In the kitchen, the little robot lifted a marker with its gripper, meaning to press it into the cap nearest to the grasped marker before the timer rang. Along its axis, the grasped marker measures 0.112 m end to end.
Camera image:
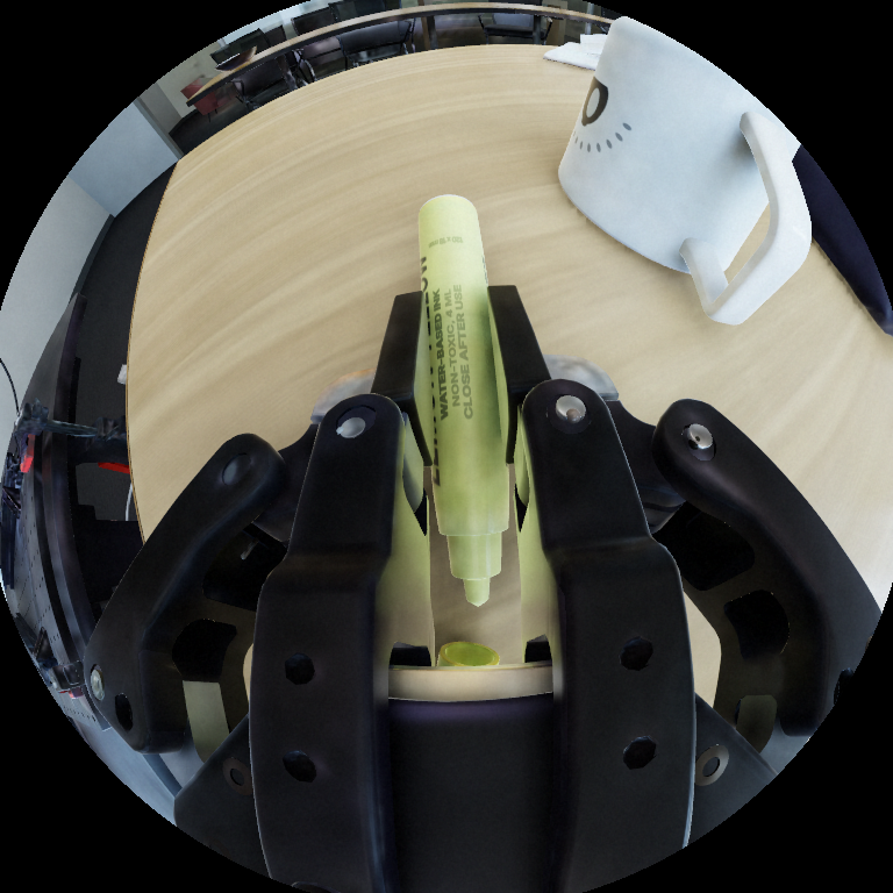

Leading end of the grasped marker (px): (478, 606)
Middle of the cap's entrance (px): (469, 654)
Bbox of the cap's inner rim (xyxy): [445, 643, 494, 665]
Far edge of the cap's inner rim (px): (471, 644)
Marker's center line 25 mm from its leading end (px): (472, 505)
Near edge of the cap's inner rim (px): (467, 665)
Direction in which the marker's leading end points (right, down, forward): [0.07, 0.99, -0.11]
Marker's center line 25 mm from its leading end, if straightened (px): (494, 505)
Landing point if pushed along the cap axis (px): (468, 659)

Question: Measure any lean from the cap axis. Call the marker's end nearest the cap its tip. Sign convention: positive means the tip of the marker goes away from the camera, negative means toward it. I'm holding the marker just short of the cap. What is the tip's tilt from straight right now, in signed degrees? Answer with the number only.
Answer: 4

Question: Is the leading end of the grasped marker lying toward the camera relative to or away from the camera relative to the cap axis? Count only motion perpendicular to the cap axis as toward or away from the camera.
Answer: Toward

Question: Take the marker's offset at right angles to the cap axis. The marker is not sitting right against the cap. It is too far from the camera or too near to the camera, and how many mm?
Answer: Too near to the camera, by 3.3 mm.

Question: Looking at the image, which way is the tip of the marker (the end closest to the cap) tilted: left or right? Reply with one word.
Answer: right

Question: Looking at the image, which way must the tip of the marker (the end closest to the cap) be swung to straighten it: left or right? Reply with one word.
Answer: left
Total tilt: 12°
